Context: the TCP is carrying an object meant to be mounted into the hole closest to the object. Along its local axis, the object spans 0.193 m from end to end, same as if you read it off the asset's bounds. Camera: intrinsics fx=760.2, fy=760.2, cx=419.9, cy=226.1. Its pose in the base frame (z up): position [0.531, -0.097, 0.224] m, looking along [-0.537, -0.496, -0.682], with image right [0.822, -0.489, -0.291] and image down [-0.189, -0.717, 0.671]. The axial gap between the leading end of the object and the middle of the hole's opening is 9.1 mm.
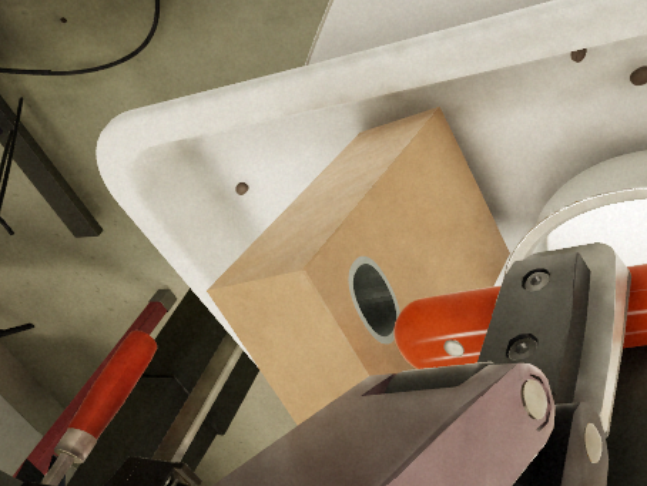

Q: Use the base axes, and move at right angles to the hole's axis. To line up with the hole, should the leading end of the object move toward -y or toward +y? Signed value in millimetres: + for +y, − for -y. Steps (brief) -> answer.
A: Move toward the bottom of the picture ≈ -10.2 mm, along [0.00, -0.72, 0.69]
Move further from the camera ≈ 4.7 mm, along [0.00, -0.69, -0.72]
y: -10.2 × -0.72 + 4.7 × -0.69 = 4.1 mm
Final answer: 4.1

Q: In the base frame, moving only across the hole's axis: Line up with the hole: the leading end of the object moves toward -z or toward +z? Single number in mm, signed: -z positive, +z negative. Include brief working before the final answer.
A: Move toward the bottom of the picture ≈ -10.2 mm, along [0.00, -0.72, 0.69]
Move further from the camera ≈ 4.7 mm, along [0.00, -0.69, -0.72]
z: -10.2 × 0.69 + 4.7 × -0.72 = -10.4 mm
Final answer: 10.4

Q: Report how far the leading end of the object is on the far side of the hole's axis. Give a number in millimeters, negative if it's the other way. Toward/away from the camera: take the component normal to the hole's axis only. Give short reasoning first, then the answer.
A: Leading end at (401, 340), hole at (375, 300)
Gap along the axis ≈ 9.1 mm
Pushed straight in, it lands at (369, 344)
Its miss has a component of 12.0 px nearer to the camera
Scale that way ≈ 2.54 px/mm
Offset = 12.0 / 2.54 = 4.7 mm
Final answer: -4.7

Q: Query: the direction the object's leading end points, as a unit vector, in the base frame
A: [-1.00, 0.00, 0.01]

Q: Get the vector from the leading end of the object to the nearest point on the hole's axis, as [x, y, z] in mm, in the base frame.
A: [0.0, 4.1, -10.5]

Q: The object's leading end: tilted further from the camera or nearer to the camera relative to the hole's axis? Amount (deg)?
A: 0 deg
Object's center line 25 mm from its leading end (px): (496, 326)
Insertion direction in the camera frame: [-0.82, 0.19, 0.54]
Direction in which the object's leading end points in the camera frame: [-0.82, 0.20, 0.53]
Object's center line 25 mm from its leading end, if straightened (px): (496, 327)
